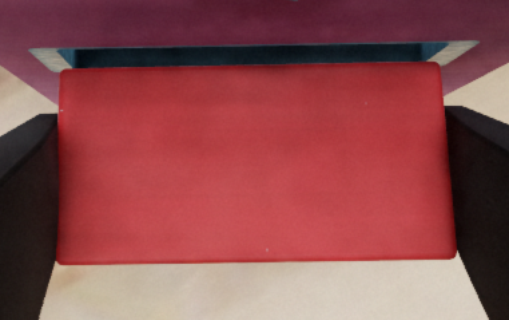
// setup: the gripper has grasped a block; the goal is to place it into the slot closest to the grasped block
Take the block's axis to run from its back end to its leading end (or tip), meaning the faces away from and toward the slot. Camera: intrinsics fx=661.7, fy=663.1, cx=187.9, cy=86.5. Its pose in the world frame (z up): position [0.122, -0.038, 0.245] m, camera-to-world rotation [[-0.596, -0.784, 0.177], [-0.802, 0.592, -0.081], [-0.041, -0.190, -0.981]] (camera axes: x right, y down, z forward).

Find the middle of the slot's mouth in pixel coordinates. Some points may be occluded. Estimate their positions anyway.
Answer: (248, 57)
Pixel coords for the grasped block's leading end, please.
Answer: (245, 72)
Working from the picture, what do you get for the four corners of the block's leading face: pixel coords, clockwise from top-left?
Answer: (57, 67), (442, 59), (412, 78), (75, 84)
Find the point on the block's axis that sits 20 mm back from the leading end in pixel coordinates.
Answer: (249, 193)
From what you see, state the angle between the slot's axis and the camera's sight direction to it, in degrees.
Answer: 77
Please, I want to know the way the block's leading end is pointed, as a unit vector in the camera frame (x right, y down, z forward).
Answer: [-0.02, -0.98, 0.19]
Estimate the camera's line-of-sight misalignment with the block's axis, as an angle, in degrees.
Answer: 78
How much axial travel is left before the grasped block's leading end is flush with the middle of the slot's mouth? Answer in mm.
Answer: 2.1 mm
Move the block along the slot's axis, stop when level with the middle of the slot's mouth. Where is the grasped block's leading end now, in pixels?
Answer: (245, 60)
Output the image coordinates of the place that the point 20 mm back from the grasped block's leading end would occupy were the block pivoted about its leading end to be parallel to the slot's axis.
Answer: (248, 193)
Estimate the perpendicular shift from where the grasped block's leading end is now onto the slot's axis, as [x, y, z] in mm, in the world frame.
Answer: [-0.2, -0.3, 1.9]
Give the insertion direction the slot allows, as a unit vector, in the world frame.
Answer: [0.81, -0.59, 0.00]
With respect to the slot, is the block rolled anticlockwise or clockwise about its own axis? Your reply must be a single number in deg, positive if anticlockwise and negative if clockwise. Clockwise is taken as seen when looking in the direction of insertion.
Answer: -1
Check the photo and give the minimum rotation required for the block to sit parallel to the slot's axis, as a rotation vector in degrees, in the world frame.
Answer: [0, 0, 0]
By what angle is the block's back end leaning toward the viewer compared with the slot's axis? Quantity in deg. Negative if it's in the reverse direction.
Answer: 0
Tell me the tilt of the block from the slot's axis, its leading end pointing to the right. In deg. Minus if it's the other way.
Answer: 0
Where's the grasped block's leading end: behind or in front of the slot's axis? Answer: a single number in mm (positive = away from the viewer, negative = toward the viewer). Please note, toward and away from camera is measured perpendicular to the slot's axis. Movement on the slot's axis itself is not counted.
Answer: 1.9
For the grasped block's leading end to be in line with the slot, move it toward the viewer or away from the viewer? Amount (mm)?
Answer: 1.9 mm toward
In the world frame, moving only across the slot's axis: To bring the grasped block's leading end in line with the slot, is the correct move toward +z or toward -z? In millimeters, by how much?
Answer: 1.9 mm +z
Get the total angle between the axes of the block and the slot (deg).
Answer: 1
